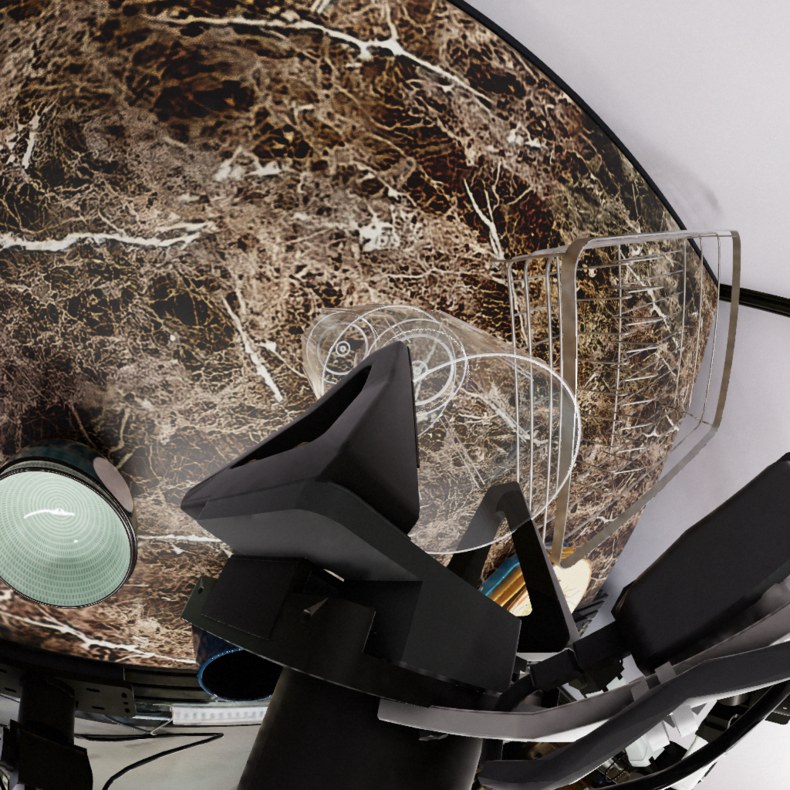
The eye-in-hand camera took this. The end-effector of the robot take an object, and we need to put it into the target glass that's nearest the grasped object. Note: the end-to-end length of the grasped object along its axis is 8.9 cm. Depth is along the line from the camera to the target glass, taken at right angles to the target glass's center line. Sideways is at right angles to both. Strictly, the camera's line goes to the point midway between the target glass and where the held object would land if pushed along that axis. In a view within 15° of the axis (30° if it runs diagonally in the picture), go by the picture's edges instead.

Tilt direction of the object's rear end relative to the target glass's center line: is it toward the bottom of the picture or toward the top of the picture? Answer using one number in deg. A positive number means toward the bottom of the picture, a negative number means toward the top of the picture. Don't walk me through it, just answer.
13.9

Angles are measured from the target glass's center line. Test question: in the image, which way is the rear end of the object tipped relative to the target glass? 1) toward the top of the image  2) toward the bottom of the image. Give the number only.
2

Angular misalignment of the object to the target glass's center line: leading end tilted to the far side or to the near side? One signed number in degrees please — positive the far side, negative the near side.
9.6

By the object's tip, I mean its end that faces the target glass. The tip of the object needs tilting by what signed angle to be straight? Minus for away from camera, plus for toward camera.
+9.6°

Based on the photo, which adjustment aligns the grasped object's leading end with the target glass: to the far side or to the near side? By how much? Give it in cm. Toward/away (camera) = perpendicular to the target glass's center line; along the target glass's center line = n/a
Near side, 0.1 cm
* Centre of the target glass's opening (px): (393, 380)
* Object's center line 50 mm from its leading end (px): (443, 414)
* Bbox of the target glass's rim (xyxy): [324, 308, 453, 446]
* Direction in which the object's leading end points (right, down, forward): [-0.18, -0.43, 0.88]
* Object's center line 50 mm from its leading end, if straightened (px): (473, 398)
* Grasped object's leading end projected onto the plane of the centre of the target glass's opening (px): (404, 363)
